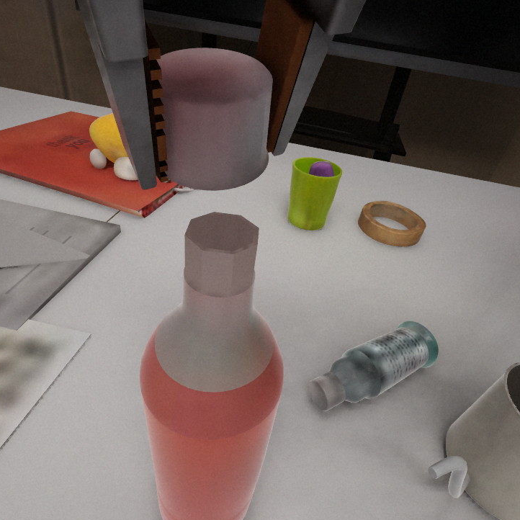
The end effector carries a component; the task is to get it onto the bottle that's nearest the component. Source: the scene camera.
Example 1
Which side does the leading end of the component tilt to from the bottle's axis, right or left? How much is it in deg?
Right, 4°
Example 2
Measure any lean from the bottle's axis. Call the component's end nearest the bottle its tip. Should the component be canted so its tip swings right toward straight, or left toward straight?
Left
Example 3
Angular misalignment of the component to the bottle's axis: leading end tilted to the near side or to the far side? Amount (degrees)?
Far side, 13°
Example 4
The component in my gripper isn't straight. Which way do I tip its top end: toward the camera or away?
Away from the camera.
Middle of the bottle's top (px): (223, 231)
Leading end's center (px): (212, 154)
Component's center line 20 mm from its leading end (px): (210, 81)
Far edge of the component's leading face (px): (214, 124)
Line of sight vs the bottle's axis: 56°
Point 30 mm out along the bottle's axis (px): (229, 139)
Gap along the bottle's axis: 25.0 mm
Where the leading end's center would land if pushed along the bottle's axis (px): (209, 228)
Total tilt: 13°
